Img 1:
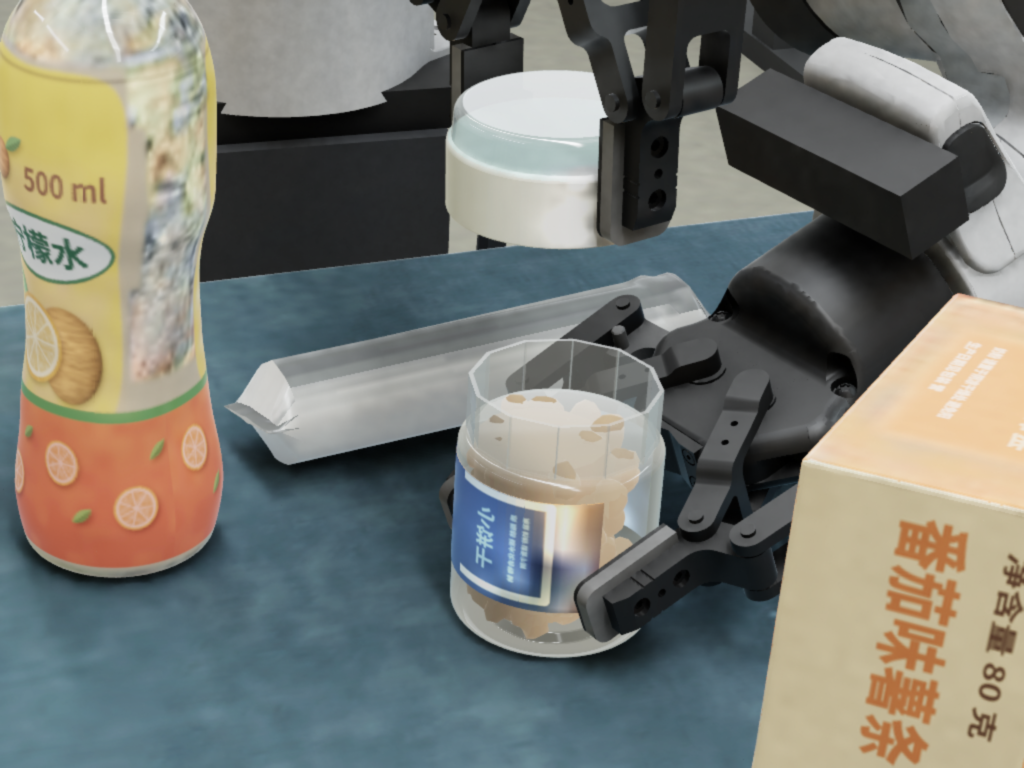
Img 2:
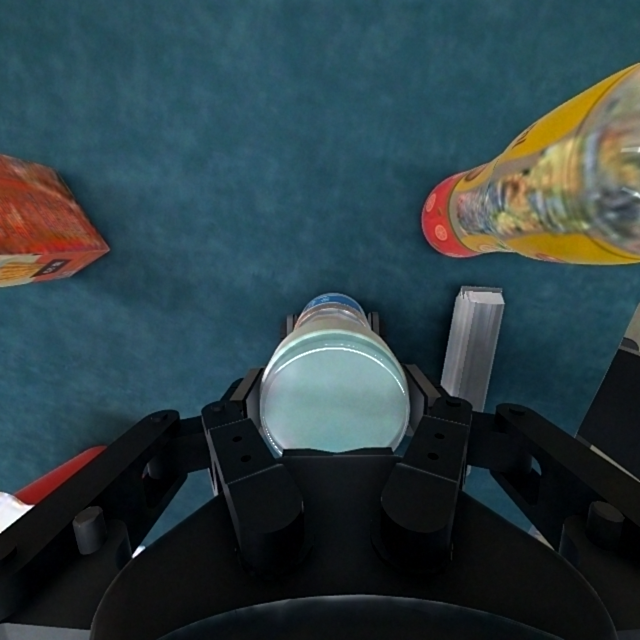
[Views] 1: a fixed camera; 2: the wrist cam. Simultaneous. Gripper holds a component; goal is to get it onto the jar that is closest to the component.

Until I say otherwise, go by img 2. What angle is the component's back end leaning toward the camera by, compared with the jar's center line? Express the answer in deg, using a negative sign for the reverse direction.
1.0
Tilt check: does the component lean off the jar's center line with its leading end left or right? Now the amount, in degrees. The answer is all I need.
1.5 degrees left
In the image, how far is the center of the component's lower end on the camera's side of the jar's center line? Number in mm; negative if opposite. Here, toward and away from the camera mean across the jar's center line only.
6.3
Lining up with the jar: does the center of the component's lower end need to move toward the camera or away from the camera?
away
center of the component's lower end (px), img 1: (558, 204)
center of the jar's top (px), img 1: (565, 380)
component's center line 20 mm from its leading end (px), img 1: (560, 142)
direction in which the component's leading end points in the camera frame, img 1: [-0.02, 0.90, 0.44]
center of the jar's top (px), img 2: (332, 353)
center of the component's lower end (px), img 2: (332, 382)
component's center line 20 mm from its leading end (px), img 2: (333, 400)
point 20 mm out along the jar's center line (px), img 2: (332, 364)
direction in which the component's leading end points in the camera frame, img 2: [0.02, -0.21, 0.98]
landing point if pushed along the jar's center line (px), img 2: (332, 345)
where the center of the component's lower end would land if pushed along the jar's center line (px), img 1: (548, 384)
